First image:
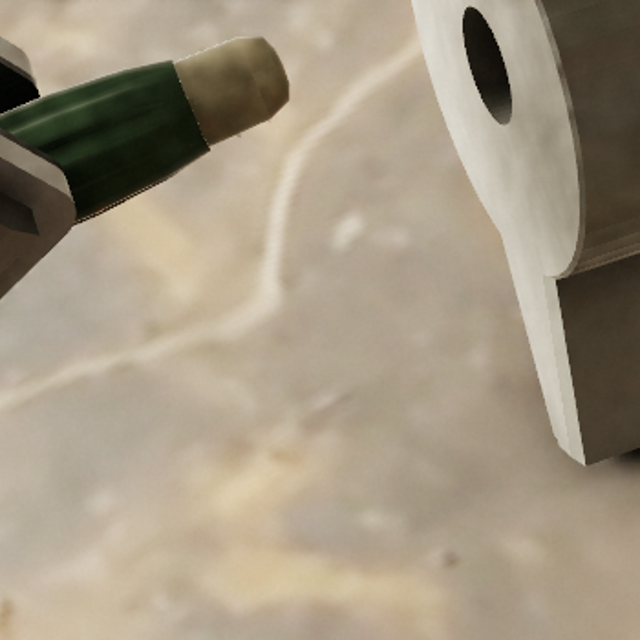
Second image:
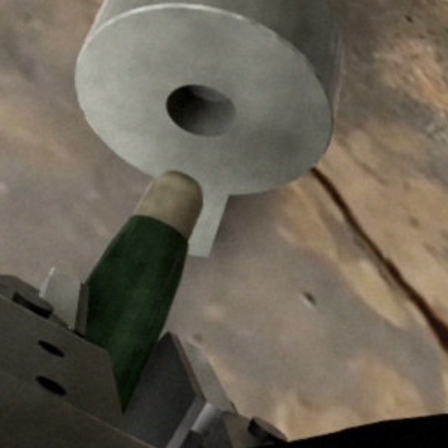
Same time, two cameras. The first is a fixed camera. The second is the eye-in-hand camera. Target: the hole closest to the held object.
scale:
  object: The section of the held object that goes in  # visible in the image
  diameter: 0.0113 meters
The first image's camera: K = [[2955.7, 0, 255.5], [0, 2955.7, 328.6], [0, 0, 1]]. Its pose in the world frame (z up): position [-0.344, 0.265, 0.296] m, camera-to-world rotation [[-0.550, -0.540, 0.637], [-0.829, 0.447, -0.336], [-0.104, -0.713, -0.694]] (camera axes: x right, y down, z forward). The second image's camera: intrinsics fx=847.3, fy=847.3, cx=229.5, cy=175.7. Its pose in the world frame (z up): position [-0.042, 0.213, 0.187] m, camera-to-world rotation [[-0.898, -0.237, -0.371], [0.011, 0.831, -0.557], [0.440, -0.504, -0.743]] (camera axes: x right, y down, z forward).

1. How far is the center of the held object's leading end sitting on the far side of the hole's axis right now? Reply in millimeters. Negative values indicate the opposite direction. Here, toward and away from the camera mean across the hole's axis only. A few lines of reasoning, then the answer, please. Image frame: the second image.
The second image: leading end at [184, 179], hole at [201, 111]
The first image: leading end at [283, 65], hole at [487, 66]
Let g be the gap along the axis, d the offset away from the second image's camera, and s the offset to the right in the second image
s ≈ 0.7 mm
In the second image it looks 13.3 mm out along the axis: 0.74 g + 0.68 d = 13.3
In the first image it looks -7.7 mm across the axis (down is positive): 0.88 d + 0.47 s = -7.7
Solving: g = 26.4 mm, d = -9.1 mm
Answer: -9.1
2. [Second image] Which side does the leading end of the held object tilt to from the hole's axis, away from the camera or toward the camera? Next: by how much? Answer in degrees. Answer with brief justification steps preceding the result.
If it were straight, the held object would be seen about 52° from end-on
It's seen about 63° from end-on
Its back end leans 63 - 52 = 11° away from the camera, so its leading end points toward the camera
Answer: toward, 11°
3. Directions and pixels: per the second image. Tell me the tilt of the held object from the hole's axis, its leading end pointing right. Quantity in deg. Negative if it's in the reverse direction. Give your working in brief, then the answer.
Leading end at [184, 179]
30 mm back along its center line: [116, 318]
If it were straight, that would be at [142, 314]
The difference has a component of 24.5 px left
At about 5.89 px/mm, that's 24.5 / 5.89 = 4.2 mm
Its back end leans asin(4.2 / 30) = 8° that way, so its leading end points right
Answer: +8
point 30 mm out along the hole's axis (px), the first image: [267, 136]
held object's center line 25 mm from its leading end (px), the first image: [98, 144]
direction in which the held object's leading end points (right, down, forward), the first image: [0.92, -0.39, -0.03]
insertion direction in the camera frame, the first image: [0.93, -0.31, 0.18]
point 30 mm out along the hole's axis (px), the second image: [167, 219]
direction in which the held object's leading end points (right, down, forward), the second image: [0.37, -0.80, 0.48]
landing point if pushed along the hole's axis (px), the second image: [213, 84]
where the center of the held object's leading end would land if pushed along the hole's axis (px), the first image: [479, 4]
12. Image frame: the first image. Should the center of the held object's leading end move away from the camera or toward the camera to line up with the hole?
away
